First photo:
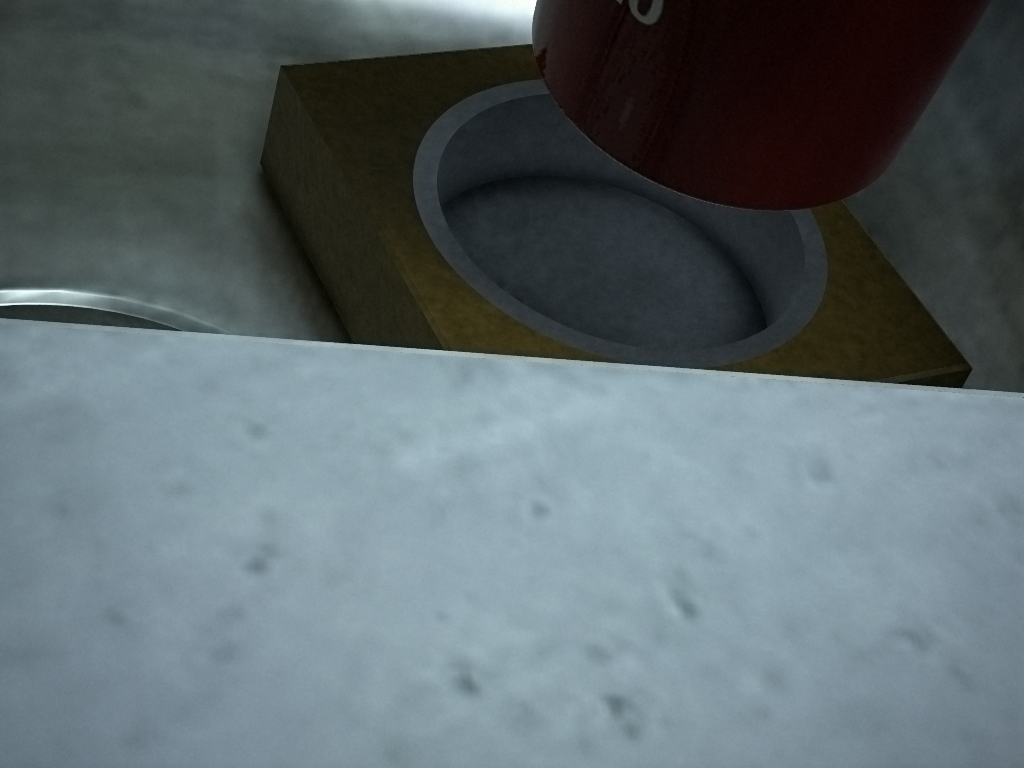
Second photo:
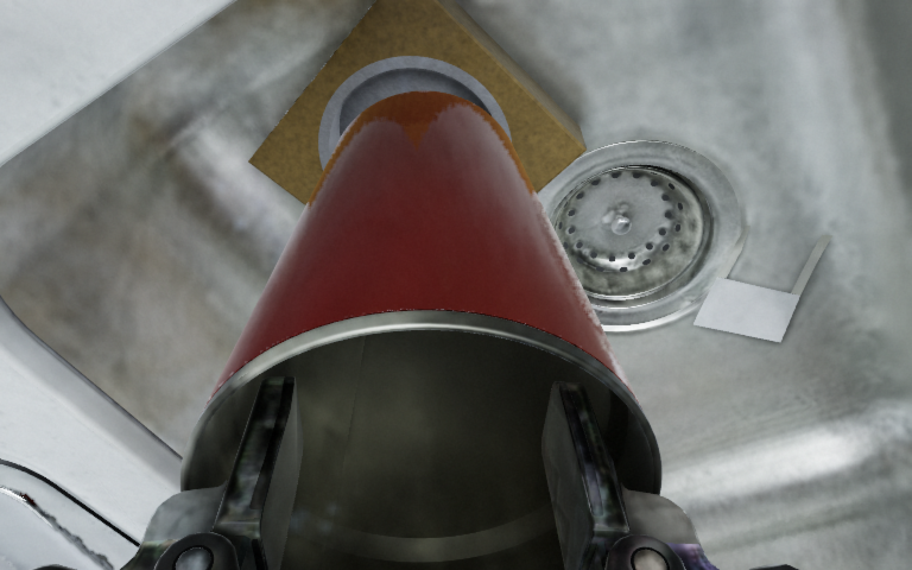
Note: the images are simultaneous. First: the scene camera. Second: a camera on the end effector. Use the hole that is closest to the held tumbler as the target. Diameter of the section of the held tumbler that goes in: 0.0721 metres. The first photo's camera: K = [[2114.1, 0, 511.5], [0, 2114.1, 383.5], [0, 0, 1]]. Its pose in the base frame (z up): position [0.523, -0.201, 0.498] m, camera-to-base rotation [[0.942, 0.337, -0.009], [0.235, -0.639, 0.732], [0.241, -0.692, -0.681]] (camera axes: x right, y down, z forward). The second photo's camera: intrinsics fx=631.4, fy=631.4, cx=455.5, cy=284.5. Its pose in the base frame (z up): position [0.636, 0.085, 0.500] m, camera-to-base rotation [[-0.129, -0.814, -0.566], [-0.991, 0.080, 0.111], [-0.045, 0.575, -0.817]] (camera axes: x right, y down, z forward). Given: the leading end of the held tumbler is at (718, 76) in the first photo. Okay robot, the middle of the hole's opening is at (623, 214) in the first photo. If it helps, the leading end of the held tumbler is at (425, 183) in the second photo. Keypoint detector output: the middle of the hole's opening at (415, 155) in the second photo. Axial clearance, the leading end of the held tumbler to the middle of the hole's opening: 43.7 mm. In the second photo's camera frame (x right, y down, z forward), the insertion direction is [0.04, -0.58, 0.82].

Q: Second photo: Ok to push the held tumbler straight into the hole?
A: Not yet. Swing the held tumbler's back end 4 deg to the left and 2 deg away from the viewer, pivoting on its leading end. Move the held tumbler 6.4 mm to the left and 10.0 mm away from the viewer. Then push it straight in.
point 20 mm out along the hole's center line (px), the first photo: (652, 135)
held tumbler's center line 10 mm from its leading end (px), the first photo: (735, 33)
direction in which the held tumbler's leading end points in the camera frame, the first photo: [-0.23, 0.63, 0.74]
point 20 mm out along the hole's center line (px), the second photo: (410, 175)
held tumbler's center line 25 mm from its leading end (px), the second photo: (425, 214)
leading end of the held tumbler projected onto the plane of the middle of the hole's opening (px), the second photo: (434, 137)
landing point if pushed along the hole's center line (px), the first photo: (648, 255)
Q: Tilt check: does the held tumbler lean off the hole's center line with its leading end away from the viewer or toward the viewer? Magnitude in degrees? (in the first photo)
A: 5 deg away
